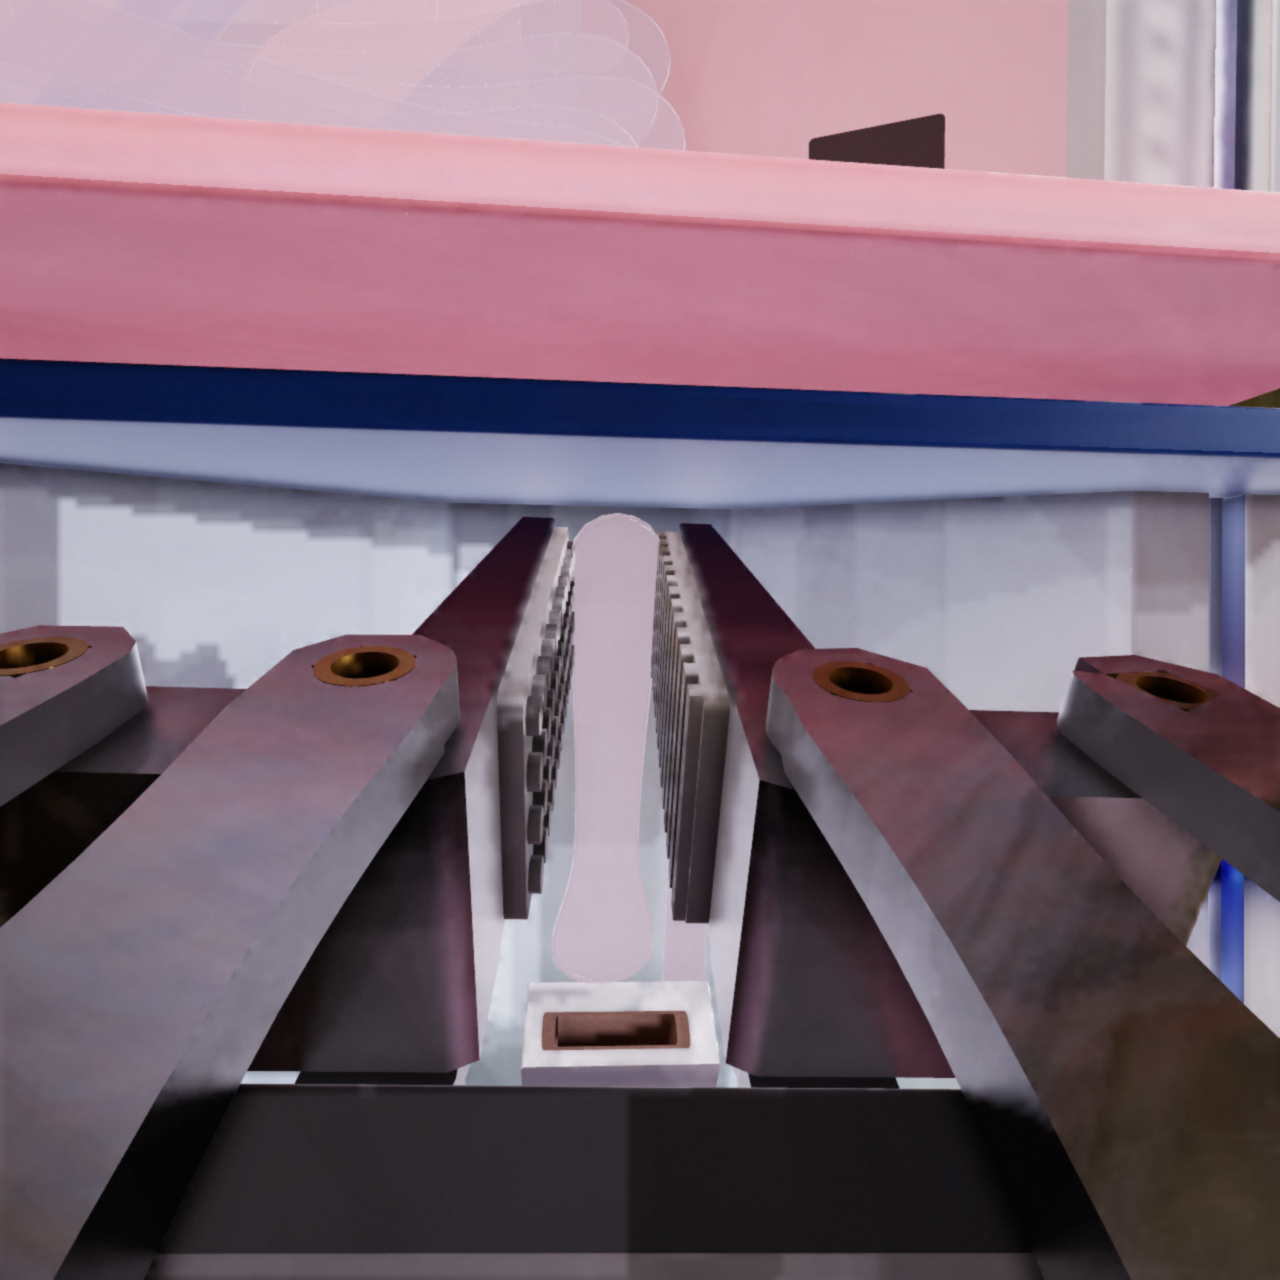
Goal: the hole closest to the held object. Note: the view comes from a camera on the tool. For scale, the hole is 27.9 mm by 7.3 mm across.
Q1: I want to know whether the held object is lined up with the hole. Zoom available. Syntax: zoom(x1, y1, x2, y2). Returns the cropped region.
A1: zoom(360, 660, 880, 1180)
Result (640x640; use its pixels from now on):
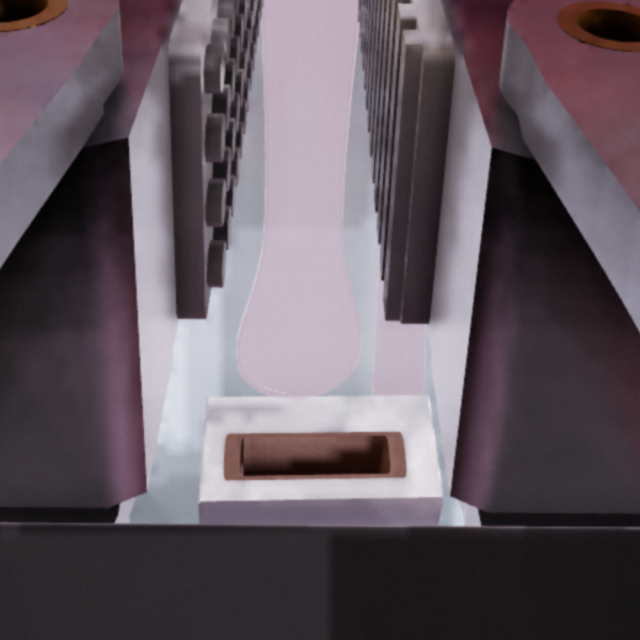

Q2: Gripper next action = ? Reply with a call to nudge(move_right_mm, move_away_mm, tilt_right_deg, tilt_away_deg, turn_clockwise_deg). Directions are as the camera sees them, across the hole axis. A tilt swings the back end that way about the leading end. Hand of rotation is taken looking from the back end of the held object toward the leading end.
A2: nudge(4.3, -7.1, 1, 5, 2)
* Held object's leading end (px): [297, 395]
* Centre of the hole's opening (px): [315, 455]
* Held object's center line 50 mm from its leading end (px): [303, 232]
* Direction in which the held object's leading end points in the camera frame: [-0.05, 0.79, 0.61]
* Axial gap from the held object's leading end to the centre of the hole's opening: 7.1 mm
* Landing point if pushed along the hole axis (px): [295, 417]
